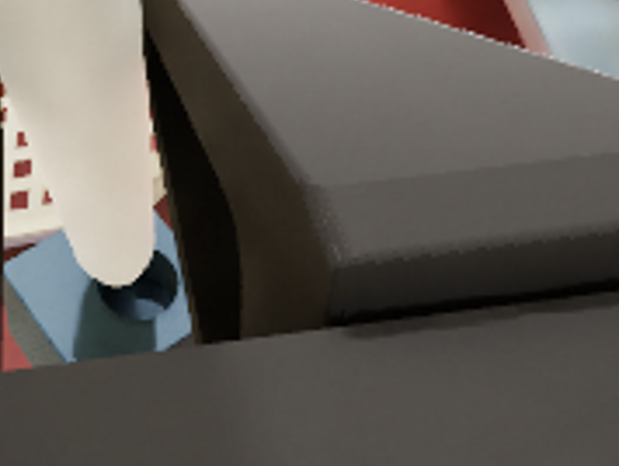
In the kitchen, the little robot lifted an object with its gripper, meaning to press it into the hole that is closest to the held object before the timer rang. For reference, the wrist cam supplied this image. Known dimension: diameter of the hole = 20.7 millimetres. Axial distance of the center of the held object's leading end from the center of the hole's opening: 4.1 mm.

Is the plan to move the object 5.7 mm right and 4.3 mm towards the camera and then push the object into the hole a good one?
Not yet. Tilt the object's back end 4° right and 15° away from the camera, pivoting on its leading end. Then make that move, and slide it straight in.
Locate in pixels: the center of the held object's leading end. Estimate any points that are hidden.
[117, 257]
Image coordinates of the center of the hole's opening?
[138, 281]
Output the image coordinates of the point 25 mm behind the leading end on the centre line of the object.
[111, 230]
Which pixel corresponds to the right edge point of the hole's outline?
[179, 284]
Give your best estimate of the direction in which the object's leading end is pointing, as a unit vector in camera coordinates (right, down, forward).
[0.00, 0.39, 0.92]
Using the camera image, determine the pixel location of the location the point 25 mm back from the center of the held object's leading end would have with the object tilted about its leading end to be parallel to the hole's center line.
[120, 205]
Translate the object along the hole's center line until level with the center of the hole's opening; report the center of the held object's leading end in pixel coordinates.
[117, 264]
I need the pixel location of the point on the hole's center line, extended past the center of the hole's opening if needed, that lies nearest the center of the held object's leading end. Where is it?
[138, 274]
